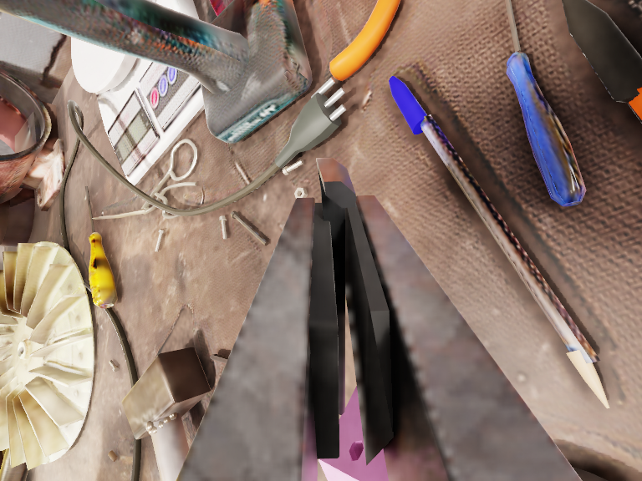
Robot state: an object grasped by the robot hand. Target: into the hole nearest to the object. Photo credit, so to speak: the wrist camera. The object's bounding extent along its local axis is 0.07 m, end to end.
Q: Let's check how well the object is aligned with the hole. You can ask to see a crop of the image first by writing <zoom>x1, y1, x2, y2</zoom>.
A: <zoom>250, 301, 430, 481</zoom>
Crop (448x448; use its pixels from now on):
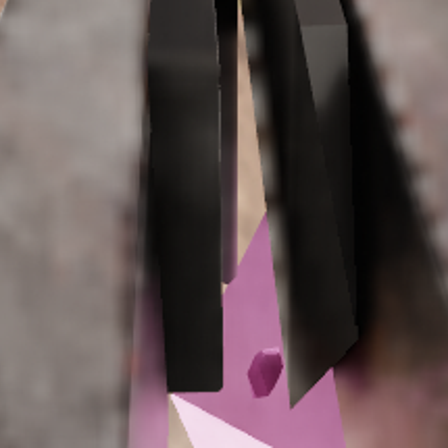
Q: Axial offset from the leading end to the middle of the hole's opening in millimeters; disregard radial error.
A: 17.6 mm
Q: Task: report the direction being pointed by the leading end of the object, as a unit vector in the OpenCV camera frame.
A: [0.06, 0.88, 0.47]
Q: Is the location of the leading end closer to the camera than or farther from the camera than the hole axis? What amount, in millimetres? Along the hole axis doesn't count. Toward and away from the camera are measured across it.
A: Farther, 0.7 mm
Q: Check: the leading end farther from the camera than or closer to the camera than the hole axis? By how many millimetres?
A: Farther, 0.7 mm
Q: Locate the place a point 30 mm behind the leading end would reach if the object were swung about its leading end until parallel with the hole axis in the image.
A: (164, 80)
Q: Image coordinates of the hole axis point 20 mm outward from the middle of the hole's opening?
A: (230, 269)
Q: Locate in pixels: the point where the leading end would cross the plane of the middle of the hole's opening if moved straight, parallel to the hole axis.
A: (261, 366)
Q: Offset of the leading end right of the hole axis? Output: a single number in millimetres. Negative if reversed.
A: -0.2
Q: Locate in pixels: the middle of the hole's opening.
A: (264, 371)
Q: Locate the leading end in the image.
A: (231, 277)
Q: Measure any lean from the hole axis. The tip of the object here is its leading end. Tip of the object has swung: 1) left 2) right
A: 1
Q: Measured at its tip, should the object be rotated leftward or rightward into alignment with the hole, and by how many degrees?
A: Rightward, 10°
